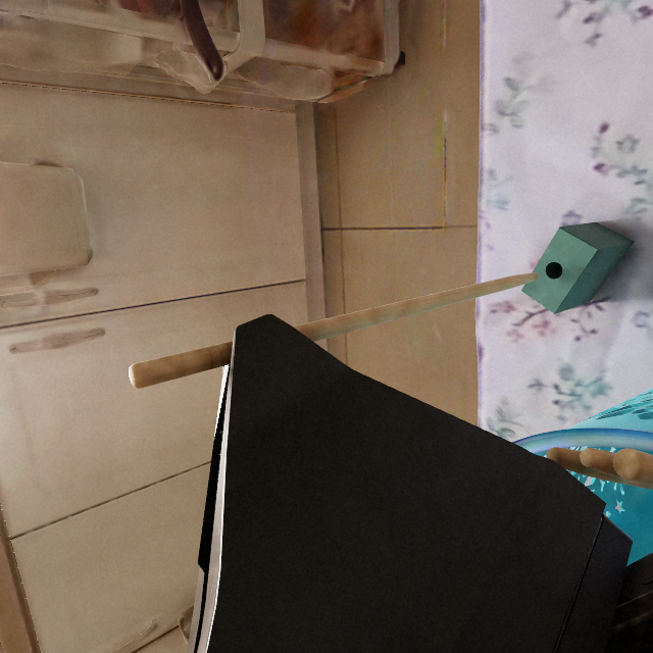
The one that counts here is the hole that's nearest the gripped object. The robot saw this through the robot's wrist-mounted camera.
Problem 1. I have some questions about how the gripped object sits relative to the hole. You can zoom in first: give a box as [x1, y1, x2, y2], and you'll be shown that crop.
[470, 210, 580, 320]
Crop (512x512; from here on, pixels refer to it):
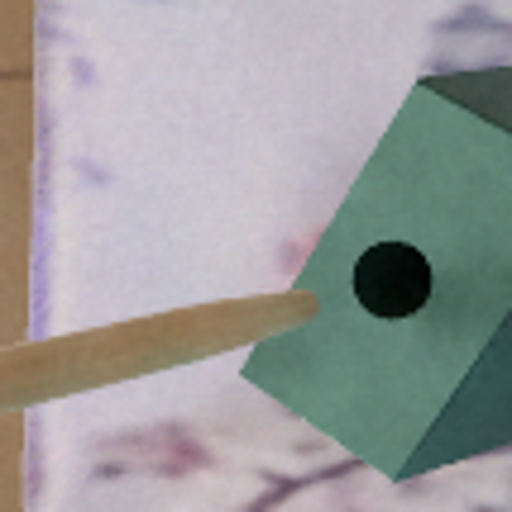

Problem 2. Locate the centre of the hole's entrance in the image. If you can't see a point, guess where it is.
(391, 280)

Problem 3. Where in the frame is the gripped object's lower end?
(305, 305)

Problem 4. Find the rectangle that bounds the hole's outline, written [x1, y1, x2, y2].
[352, 240, 432, 319]

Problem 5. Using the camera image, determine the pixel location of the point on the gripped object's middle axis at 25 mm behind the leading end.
(186, 335)

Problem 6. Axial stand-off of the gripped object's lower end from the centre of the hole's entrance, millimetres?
5.8 mm

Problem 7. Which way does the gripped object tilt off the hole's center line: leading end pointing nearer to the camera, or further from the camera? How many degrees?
Further, 4.2°

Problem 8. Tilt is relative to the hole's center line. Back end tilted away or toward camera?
toward

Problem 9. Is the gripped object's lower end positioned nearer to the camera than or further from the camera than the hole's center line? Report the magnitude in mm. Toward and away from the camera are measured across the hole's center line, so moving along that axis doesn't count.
Further, 6.3 mm

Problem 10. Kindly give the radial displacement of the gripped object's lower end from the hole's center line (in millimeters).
6.3 mm

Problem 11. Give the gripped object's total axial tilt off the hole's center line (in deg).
4.2°
